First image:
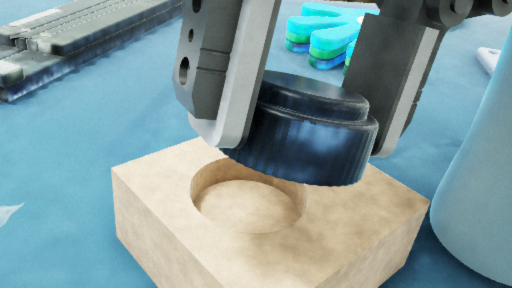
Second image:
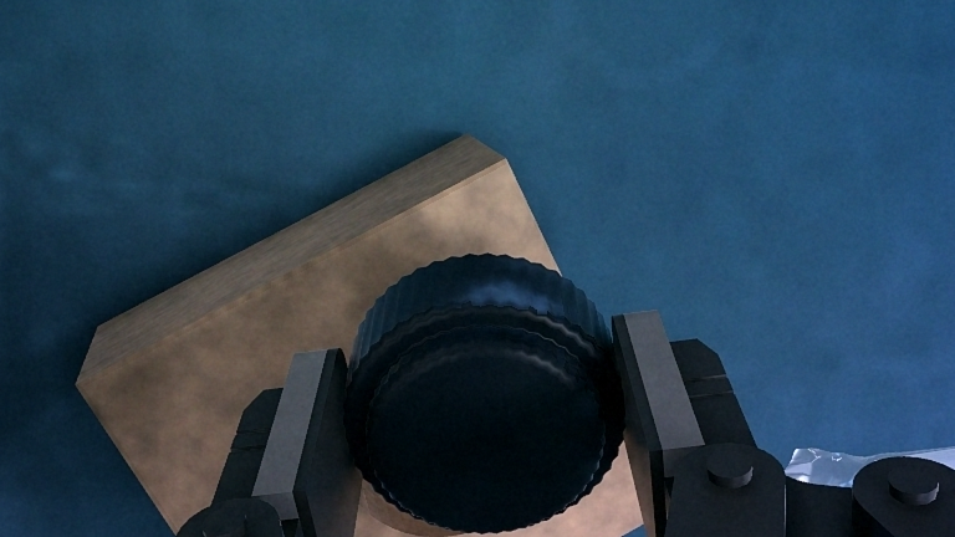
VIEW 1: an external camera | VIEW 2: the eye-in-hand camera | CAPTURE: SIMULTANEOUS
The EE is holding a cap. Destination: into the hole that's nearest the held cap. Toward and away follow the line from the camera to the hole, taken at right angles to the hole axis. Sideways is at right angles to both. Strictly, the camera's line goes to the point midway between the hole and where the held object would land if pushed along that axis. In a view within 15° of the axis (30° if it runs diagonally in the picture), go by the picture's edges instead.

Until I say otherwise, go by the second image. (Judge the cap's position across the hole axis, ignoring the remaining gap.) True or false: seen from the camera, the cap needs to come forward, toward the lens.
False

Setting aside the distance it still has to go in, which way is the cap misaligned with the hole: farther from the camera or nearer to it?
Nearer

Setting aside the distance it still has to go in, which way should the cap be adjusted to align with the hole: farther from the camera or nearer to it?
Farther

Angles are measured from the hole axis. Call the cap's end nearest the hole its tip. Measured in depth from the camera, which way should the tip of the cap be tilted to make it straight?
Away from the camera

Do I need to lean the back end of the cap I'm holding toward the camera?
Yes.

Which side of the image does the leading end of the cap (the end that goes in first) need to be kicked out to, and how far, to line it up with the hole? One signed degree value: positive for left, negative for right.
16°

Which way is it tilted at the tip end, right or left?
right

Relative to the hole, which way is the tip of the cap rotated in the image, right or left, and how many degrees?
Right, 16 degrees
